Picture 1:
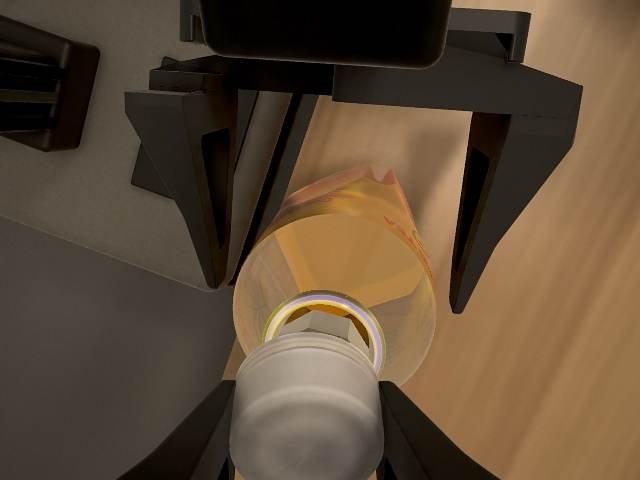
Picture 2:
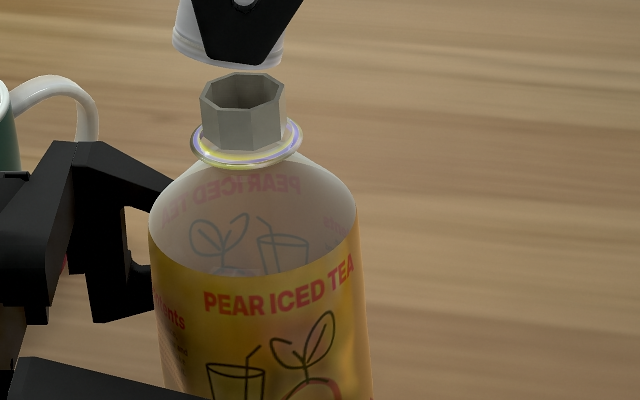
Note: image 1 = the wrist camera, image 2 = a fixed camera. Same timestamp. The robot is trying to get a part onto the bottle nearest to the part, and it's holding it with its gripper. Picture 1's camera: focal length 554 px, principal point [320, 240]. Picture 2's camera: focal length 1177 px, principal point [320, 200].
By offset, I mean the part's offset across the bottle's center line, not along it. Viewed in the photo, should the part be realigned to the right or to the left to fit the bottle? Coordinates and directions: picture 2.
Right

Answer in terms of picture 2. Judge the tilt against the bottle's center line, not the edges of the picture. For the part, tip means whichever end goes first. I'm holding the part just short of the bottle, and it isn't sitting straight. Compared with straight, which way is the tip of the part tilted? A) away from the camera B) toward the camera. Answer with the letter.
B

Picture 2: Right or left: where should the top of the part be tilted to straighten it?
left
